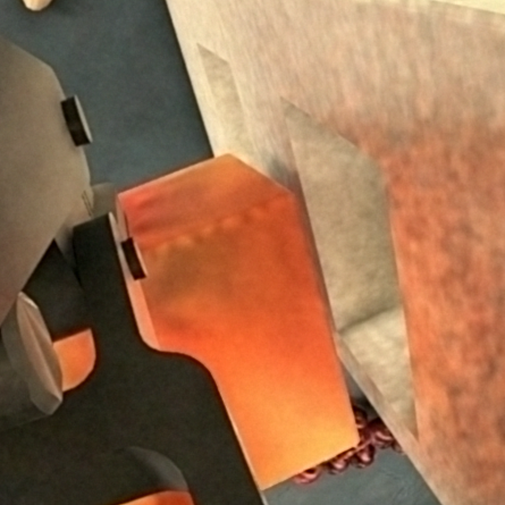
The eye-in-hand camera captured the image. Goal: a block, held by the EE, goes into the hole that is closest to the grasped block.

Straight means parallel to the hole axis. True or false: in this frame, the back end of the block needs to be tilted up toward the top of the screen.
True

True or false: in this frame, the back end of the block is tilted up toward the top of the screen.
False

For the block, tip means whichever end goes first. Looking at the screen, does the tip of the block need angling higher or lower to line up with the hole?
Lower

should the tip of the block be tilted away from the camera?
no

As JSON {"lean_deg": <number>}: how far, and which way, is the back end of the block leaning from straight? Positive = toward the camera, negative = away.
{"lean_deg": 5}

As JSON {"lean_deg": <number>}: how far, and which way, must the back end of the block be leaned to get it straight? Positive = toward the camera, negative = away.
{"lean_deg": -5}

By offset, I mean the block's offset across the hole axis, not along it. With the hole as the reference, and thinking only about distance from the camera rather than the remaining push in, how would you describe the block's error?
Further from the camera than the target
